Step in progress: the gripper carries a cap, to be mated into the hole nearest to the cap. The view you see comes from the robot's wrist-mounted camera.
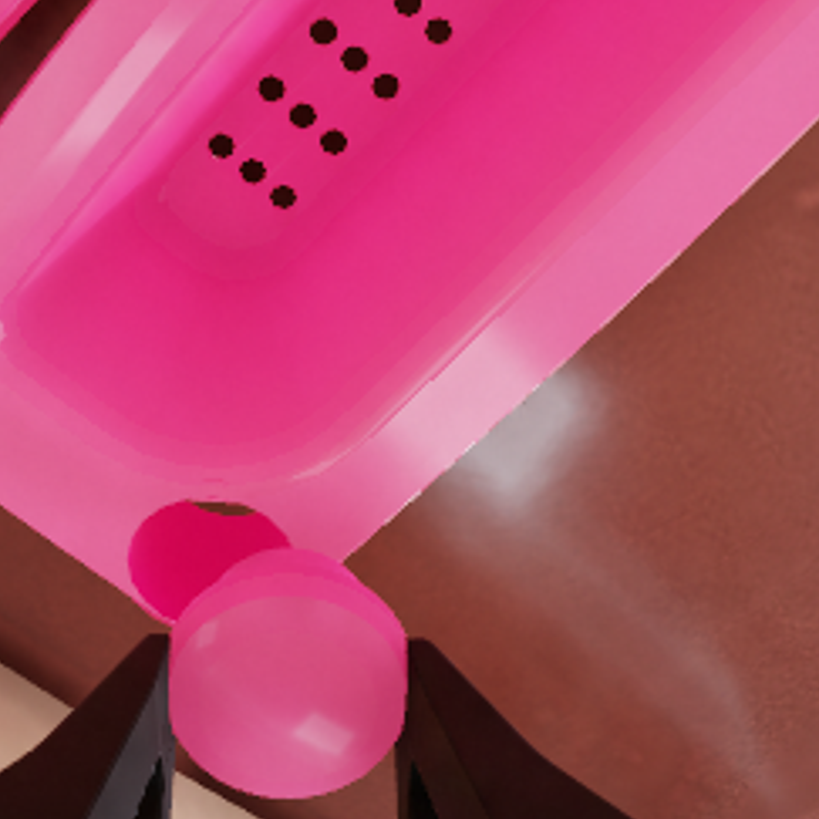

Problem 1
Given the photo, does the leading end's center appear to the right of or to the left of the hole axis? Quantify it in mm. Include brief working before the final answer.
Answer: Leading end at [288, 625], hole at [212, 567]
Gap along the axis ≈ 11.6 mm
Pushed straight in, it lands at [291, 572]
Its miss has a component of 78.9 px right
Scale that way ≈ 7.11 px/mm
Offset = 78.9 / 7.11 = 11.1 mm
So: Right, 11.1 mm

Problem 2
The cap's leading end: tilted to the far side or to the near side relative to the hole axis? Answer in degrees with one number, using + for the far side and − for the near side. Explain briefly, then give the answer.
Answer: Leading end at [288, 625]
20 mm back along its center line: [287, 703]
If it were straight, that would be at [283, 734]
The difference has a component of 27.9 px to the near side
At about 6.13 px/mm, that's 27.9 / 6.13 = 4.6 mm
Its rear end leans asin(4.6 / 20) = 13° that way, so its leading end points to the far side
So: +13

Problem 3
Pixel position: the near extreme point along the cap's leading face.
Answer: [297, 547]

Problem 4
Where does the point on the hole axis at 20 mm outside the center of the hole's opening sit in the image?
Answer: [197, 661]

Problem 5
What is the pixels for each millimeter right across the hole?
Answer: 7.1

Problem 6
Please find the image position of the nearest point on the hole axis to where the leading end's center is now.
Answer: [204, 619]
